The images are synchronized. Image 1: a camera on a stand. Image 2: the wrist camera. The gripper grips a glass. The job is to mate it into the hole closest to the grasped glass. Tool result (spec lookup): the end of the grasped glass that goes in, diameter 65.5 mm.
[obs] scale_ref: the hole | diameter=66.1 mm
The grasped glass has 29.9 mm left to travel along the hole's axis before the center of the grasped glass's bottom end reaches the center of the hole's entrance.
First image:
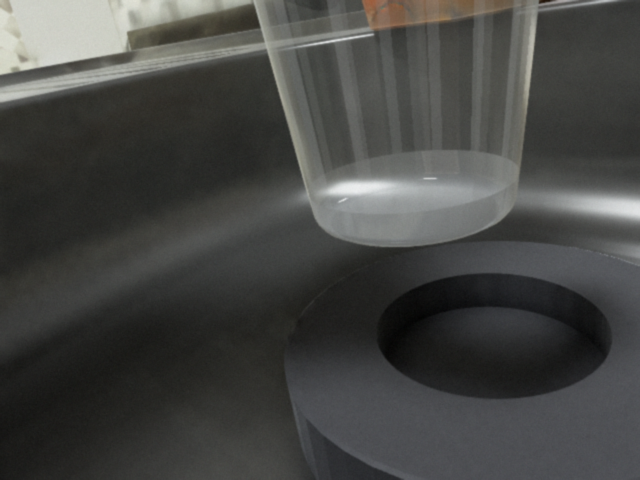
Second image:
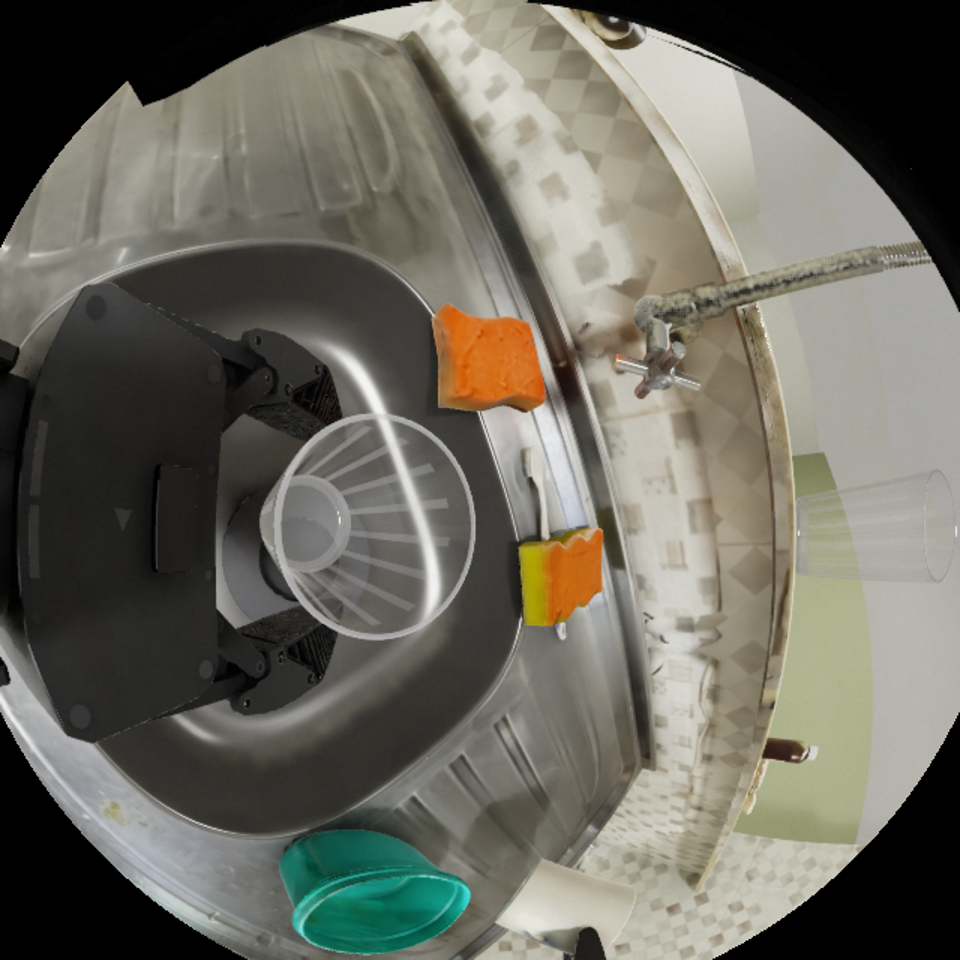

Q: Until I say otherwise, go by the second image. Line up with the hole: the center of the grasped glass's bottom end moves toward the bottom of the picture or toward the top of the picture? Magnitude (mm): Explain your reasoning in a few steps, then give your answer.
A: Leading end at (302, 523), hole at (300, 560)
Gap along the axis ≈ 29.9 mm
Pushed straight in, it lands at (293, 522)
Its miss has a component of 37.0 px toward the top of the picture
Scale that way ≈ 1.3 px/mm
Offset = 37.0 / 1.3 = 28.5 mm
=> Down, 28.5 mm
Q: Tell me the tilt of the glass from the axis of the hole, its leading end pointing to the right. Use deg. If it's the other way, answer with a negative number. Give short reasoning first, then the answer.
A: Leading end at (302, 523)
50 mm back along its center line: (324, 524)
If it were straight, that would be at (323, 524)
The difference has a component of 1.3 px to the right
At about 1.63 px/mm, that's 1.3 / 1.63 = 0.8 mm
Its rear end leans asin(0.8 / 50) = 1° that way, so its leading end points to the left
=> -1
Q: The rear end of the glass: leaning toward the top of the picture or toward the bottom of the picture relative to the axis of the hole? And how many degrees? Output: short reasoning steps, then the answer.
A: Leading end at (302, 523)
50 mm back along its center line: (324, 524)
If it were straight, that would be at (323, 524)
The difference has a component of 0.3 px toward the top of the picture
At about 1.75 px/mm, that's 0.3 / 1.75 = 0.2 mm
Its rear end leans asin(0.2 / 50) = 0° that way
=> 0 degrees
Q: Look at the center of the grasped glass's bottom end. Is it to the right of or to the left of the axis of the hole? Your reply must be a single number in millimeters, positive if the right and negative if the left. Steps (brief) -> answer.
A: Leading end at (302, 523), hole at (300, 560)
Gap along the axis ≈ 29.9 mm
Pushed straight in, it lands at (293, 522)
Its miss has a component of 6.6 px to the left
Scale that way ≈ 1.22 px/mm
Offset = 6.6 / 1.22 = 5.4 mm
=> -5.4
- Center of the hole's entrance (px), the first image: (486, 324)
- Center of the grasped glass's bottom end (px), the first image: (412, 211)
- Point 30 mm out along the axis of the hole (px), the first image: (481, 232)
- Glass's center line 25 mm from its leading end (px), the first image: (405, 135)
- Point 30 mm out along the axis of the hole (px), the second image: (309, 564)
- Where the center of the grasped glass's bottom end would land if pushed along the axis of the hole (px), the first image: (420, 292)
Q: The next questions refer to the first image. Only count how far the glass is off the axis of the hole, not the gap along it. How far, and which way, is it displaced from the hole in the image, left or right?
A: 19.7 mm left
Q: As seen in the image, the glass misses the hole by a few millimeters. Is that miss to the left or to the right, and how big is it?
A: To the left, 19.7 mm
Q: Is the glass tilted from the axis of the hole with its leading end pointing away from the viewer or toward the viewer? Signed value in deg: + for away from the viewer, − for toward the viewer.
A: -1
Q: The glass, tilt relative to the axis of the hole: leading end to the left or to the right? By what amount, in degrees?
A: Left, 1 degree
